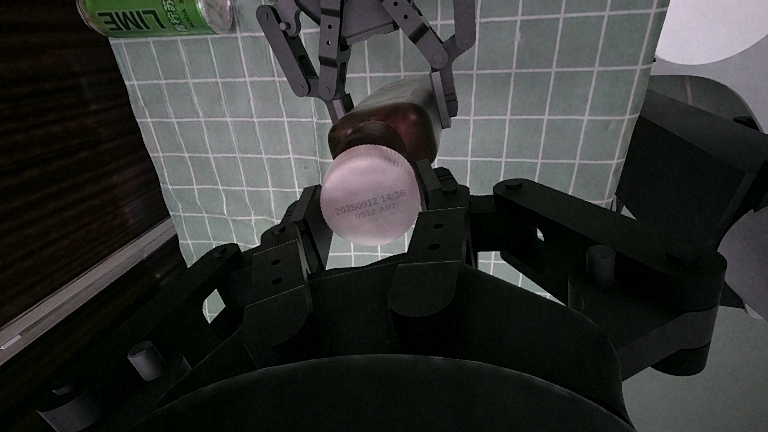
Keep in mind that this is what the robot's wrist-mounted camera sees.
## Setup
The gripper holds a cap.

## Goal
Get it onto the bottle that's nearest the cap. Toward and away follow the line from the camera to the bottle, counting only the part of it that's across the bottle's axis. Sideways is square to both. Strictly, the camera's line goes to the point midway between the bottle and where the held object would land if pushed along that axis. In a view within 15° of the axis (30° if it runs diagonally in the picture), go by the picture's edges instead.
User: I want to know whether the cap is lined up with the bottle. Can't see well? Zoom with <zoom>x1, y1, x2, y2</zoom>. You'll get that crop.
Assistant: <zoom>280, 90, 460, 270</zoom>
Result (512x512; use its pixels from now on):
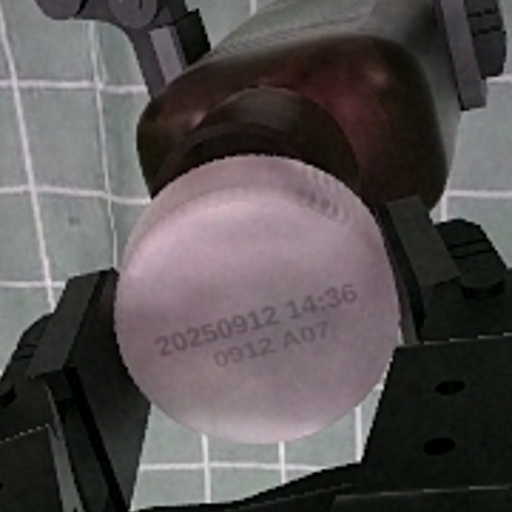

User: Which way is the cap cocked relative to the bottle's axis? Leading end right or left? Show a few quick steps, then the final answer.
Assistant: Leading end at (256, 283)
10 mm back along its center line: (257, 312)
If it were straight, that would be at (241, 311)
The difference has a component of 14.8 px right
At about 6.83 px/mm, that's 14.8 / 6.83 = 2.2 mm
Its back end leans asin(2.2 / 10) = 13° that way, so its leading end points left
Final answer: Left

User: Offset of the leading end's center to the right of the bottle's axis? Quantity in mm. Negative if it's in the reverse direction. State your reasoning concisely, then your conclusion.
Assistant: Leading end at (256, 283), bottle at (245, 219)
Gap along the axis ≈ 22.4 mm
Pushed straight on, it lands at (285, 231)
Its miss has a component of 39.9 px right
Scale that way ≈ 5.78 px/mm
Offset = 39.9 / 5.78 = 6.9 mm
Final answer: +6.9
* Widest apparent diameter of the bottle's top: 201 px
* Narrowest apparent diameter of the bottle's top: 179 px
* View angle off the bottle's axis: 25°
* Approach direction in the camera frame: [0.19, -0.47, 0.86]
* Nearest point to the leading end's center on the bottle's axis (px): (212, 270)
